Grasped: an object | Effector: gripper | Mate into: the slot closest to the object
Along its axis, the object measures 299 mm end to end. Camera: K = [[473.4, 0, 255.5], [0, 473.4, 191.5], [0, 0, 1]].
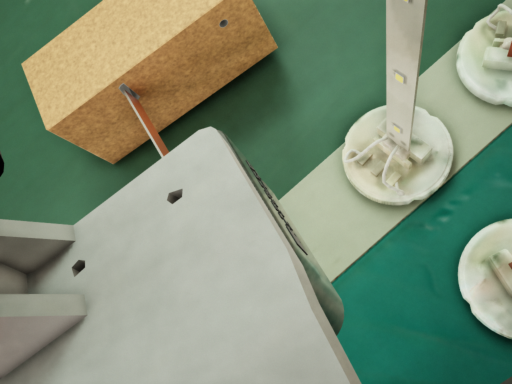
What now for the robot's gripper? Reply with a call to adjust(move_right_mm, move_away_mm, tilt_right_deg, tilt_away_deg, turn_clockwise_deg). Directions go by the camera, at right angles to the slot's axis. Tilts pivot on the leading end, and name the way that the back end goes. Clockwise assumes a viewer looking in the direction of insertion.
adjust(-0.2, -0.7, -2, 0, 0)
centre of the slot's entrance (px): (128, 93)
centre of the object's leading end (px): (130, 95)
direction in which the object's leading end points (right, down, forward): [-0.49, -0.78, 0.38]
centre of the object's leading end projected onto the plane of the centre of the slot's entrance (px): (129, 93)
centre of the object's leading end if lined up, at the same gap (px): (129, 94)
